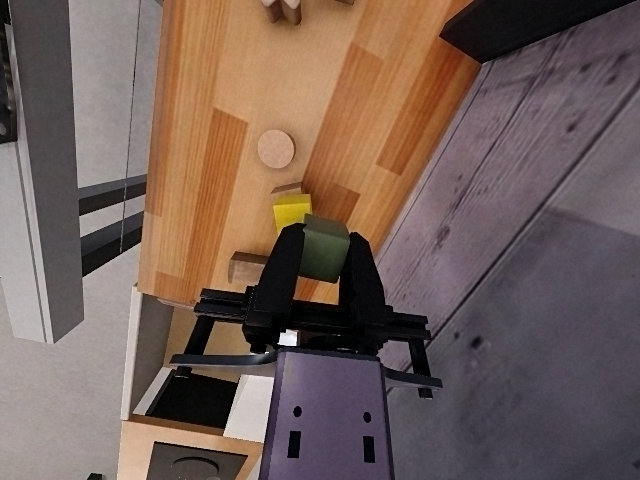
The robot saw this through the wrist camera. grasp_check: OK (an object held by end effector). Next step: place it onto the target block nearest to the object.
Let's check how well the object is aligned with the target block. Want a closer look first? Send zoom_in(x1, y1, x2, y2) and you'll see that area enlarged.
zoom_in(260, 150, 390, 280)
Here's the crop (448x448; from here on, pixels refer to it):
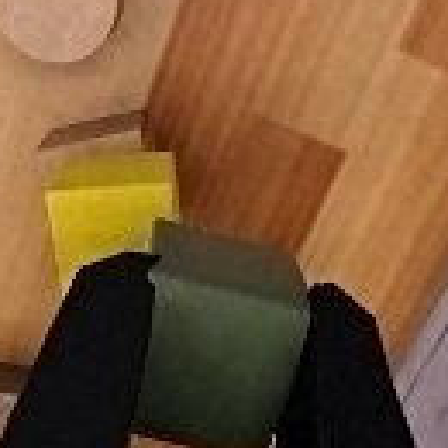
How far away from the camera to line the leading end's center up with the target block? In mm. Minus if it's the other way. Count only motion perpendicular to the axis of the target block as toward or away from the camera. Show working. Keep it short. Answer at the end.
Leading end at [204, 302], target block at [116, 248]
Gap along the axis ≈ 30.7 mm
Pushed straight on, it lands at [200, 245]
Its miss has a component of 8.5 px nearer to the camera
Scale that way ≈ 4.25 px/mm
Offset = 8.5 / 4.25 = 2.0 mm
=> +2.0
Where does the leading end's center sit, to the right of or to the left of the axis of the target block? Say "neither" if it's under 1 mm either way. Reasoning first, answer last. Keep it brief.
Leading end at [204, 302], target block at [116, 248]
Gap along the axis ≈ 30.7 mm
Pushed straight on, it lands at [200, 245]
Its miss has a component of 83.0 px to the right
Scale that way ≈ 4.52 px/mm
Offset = 83.0 / 4.52 = 18.4 mm
=> right
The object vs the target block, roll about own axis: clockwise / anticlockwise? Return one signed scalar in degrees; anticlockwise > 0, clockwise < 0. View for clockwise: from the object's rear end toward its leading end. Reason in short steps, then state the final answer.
Across its leading end, its midline runs from [134, 285] to [272, 319]
Matched to the target block, that would run from [133, 308] to [276, 296]
So it's rolled about 20° clockwise
=> -20
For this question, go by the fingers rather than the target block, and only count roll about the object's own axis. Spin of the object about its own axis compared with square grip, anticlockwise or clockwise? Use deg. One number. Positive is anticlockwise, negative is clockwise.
-6
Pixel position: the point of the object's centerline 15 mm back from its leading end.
[207, 339]
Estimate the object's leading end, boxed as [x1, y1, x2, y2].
[116, 213, 297, 383]
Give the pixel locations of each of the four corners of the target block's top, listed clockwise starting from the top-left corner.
[43, 191], [173, 181], [185, 301], [63, 311]
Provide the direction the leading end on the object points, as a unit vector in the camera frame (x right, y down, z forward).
[-0.03, -0.42, 0.91]
